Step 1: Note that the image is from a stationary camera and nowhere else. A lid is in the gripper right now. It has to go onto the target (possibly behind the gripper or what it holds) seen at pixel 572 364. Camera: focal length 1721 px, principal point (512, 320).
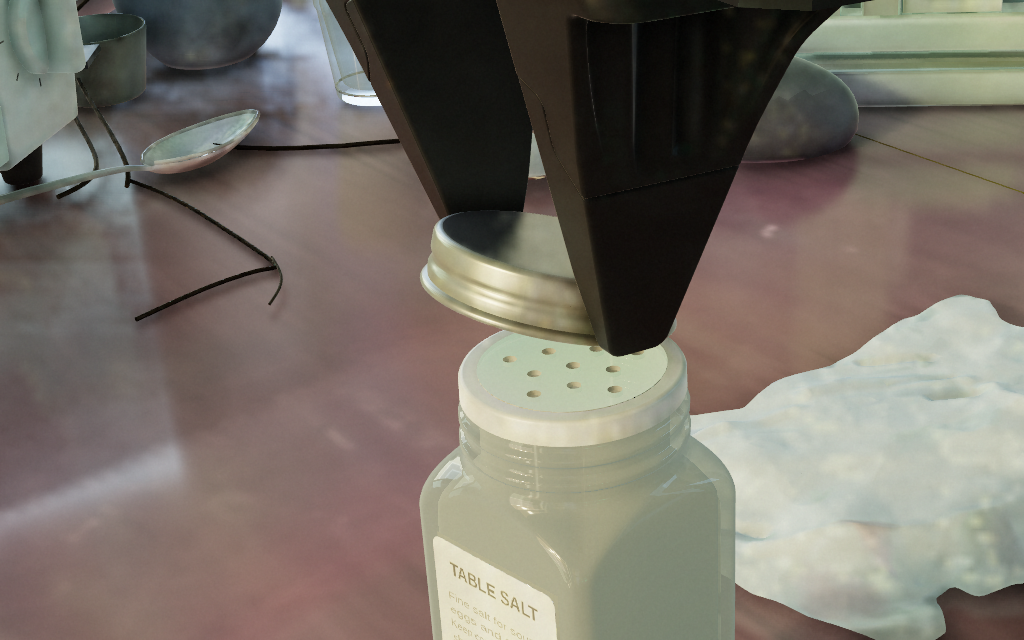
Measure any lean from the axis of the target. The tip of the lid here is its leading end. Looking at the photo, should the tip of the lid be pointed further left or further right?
It should be pointed further right.

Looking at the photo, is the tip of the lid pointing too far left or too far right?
It's pointing too far left.

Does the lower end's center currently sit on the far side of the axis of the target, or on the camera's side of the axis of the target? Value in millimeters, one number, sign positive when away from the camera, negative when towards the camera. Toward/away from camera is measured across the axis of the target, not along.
6

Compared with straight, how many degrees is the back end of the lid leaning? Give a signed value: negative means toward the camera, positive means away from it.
+9°

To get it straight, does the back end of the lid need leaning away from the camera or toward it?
Toward the camera

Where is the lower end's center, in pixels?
(547, 303)

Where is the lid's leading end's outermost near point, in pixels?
(554, 343)

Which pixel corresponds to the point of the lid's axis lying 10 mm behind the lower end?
(558, 247)

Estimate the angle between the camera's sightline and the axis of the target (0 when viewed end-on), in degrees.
62°

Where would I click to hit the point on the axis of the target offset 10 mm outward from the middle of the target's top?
(570, 312)

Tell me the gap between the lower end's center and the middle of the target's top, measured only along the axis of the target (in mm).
9 mm

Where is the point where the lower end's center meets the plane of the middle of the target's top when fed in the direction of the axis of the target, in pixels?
(550, 350)

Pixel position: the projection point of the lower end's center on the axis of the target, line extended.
(570, 316)

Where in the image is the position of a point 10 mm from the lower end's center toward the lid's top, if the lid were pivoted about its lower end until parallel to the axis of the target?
(544, 250)

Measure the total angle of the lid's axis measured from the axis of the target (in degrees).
16°
